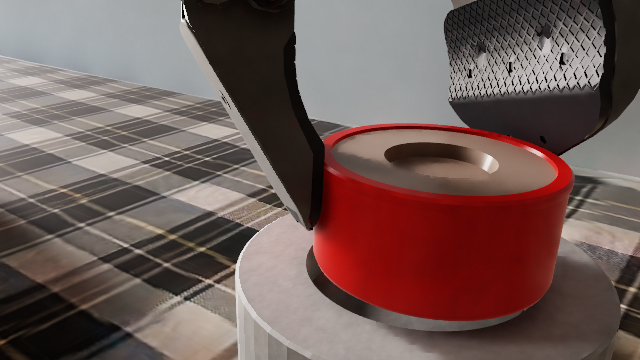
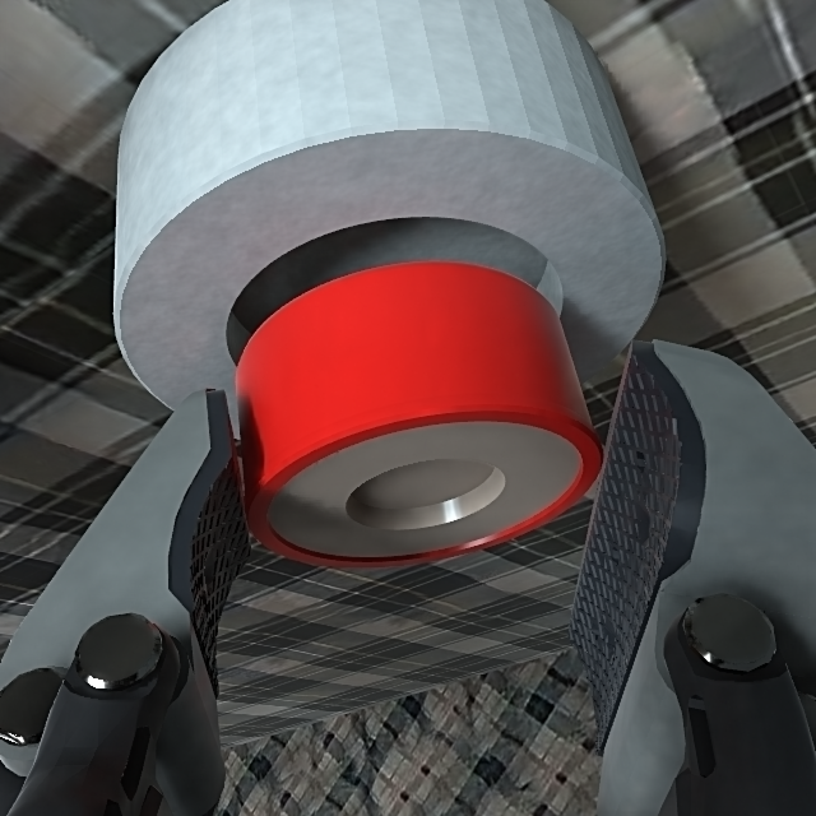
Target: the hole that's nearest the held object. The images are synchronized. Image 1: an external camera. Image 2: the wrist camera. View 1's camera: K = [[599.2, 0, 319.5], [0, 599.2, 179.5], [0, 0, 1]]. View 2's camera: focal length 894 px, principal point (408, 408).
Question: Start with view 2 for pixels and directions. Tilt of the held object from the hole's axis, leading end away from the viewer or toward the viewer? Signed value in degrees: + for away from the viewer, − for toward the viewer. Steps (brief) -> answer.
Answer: If it were straight, the held object would be seen about 58° from end-on
It's seen about 58° from end-on
Its back end leans 58 - 58 = 0°
So: 0
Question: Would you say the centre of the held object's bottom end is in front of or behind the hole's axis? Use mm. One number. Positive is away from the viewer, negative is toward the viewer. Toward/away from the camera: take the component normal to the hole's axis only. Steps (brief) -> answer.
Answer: View 2: leading end at (399, 361), hole at (396, 331)
View 1: leading end at (428, 259), hole at (419, 263)
Let g be the gap along the axis, d the offset away from view 2's camera, and s the offset to the right in view 2
s ≈ -0.3 mm
In view 2 it looks 4.8 mm out along the axis: 0.83 g + 0.56 d = 4.8
In view 1 it looks 1.1 mm out along the axis: 0.88 g - 0.4 d + 0.26 s = 1.1
Solving: g = 3.1 mm, d = 3.9 mm
So: 3.9
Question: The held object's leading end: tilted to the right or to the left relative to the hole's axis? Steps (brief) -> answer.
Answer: Leading end at (399, 361)
20 mm back along its center line: (421, 473)
If it were straight, that would be at (417, 474)
The difference has a component of 4.2 px to the right
At about 6.73 px/mm, that's 4.2 / 6.73 = 0.6 mm
Its back end leans asin(0.6 / 20) = 2° that way, so its leading end points to the left
So: Left
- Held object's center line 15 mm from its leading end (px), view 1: (435, 197)
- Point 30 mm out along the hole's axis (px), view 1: (430, 139)
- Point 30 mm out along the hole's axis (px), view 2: (424, 506)
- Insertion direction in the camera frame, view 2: [-0.14, -0.86, 0.49]
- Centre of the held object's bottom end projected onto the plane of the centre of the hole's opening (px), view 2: (397, 345)
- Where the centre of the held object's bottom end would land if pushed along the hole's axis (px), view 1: (427, 271)
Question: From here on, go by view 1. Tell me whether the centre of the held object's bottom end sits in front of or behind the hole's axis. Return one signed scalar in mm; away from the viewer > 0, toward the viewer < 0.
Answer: -3.4
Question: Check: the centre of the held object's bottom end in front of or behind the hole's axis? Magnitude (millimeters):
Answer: 3.4 mm in front
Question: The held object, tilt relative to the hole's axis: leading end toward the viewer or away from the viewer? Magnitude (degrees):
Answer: 1° toward
